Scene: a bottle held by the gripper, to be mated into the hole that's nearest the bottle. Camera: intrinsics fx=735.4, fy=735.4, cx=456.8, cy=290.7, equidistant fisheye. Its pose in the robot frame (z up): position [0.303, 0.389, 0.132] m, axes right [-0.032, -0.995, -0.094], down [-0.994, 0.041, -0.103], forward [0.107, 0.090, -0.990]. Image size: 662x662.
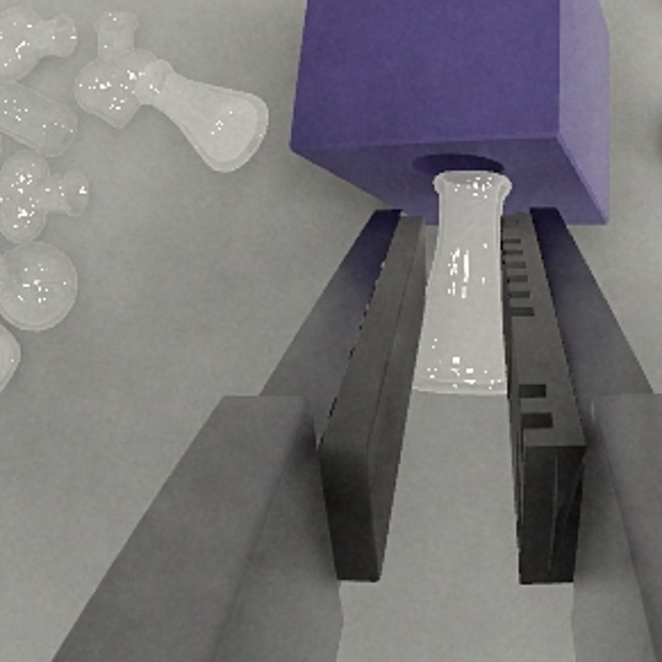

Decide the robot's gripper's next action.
Move the bottle 2 mm to the left and 4 mm nearer to the camera. Then push it straight in.
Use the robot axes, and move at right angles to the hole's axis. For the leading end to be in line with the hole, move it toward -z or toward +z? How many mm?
+z, 4 mm
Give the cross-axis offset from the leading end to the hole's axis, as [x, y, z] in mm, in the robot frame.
[0.1, 1.8, 4.2]
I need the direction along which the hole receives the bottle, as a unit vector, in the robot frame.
[1.00, -0.08, 0.00]
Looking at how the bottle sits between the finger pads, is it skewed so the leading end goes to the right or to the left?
right
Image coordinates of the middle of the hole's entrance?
(456, 166)
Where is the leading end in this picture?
(472, 177)
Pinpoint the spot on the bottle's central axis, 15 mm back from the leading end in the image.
(467, 289)
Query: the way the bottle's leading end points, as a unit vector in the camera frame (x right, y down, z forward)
[0.05, -0.99, 0.10]
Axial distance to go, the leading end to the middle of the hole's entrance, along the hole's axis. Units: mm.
0 mm
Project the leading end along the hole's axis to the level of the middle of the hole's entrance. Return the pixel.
(472, 175)
